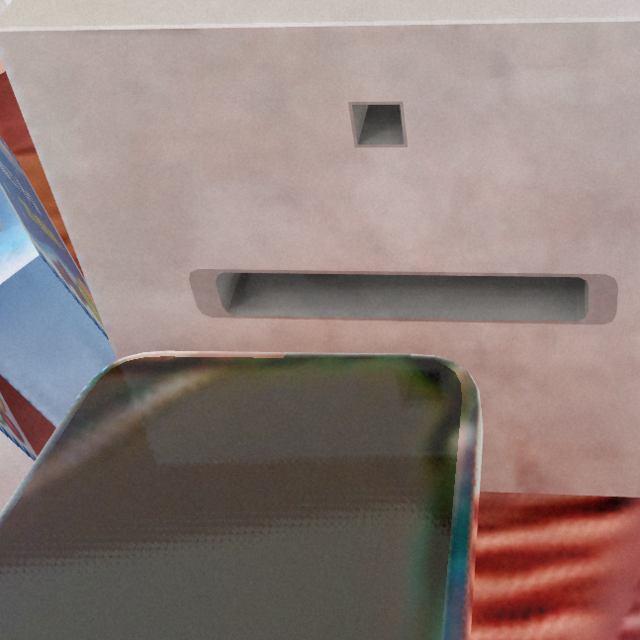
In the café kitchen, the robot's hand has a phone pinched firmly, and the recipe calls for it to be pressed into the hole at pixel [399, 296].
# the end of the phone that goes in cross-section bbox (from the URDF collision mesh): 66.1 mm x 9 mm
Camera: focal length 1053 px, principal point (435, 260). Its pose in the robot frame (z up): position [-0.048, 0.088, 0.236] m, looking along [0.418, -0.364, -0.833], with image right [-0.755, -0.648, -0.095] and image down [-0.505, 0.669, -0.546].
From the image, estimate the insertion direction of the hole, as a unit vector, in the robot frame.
[0.57, -0.77, -0.28]
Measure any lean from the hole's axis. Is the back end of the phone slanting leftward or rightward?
It slants leftward.
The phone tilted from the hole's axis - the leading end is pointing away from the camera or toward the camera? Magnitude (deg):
away, 3 deg
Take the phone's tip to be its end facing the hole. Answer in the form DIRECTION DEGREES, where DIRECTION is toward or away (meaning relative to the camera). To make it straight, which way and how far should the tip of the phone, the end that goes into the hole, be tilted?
toward 3
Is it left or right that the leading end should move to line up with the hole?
right
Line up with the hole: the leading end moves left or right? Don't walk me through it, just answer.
right
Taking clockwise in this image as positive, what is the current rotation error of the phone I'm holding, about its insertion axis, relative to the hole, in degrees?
-3°
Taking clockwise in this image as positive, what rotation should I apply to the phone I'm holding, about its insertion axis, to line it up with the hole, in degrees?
+3°
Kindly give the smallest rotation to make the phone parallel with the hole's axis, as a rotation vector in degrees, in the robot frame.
[-3, -3, 2]
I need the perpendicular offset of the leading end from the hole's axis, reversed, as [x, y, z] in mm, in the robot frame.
[-12.5, -7.8, -4.1]
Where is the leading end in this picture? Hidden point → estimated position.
(292, 367)
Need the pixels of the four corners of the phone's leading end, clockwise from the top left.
(130, 346), (453, 349), (458, 389), (144, 383)
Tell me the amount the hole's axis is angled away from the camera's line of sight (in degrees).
44 deg
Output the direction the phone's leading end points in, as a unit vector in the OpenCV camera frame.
[0.13, -0.60, 0.79]
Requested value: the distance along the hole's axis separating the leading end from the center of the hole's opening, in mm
22.0 mm
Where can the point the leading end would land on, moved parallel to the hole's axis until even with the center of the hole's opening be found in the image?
(317, 278)
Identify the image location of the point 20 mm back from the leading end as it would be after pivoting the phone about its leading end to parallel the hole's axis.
(265, 464)
